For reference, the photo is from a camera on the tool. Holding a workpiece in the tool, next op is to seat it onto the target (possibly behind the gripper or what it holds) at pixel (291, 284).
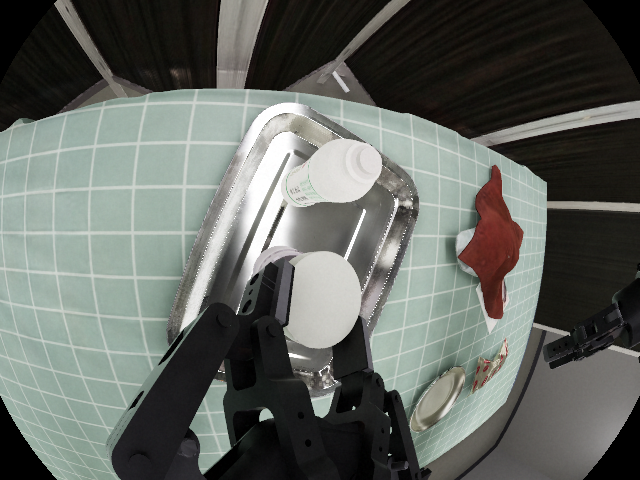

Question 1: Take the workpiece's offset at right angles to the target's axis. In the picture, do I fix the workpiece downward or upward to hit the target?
Fix it downward in the picture.
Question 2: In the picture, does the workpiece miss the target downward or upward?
It misses upward in the picture.
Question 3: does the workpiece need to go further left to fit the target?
yes
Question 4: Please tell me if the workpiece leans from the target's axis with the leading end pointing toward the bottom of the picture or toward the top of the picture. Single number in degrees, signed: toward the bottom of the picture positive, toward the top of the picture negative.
10
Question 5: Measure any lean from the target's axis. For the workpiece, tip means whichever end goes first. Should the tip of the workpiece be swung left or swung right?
It should be swung right.
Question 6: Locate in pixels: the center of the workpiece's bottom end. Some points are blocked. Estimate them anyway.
(314, 298)
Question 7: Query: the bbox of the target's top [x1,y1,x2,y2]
[259, 252, 321, 313]
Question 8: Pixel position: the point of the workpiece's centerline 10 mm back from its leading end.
(324, 300)
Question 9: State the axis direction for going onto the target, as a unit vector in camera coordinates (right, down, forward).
[-0.37, -0.08, 0.93]
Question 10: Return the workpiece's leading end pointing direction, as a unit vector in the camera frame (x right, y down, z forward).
[-0.58, 0.11, 0.81]
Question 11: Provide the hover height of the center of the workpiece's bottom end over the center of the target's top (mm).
39
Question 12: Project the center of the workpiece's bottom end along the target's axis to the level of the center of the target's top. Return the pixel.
(295, 282)
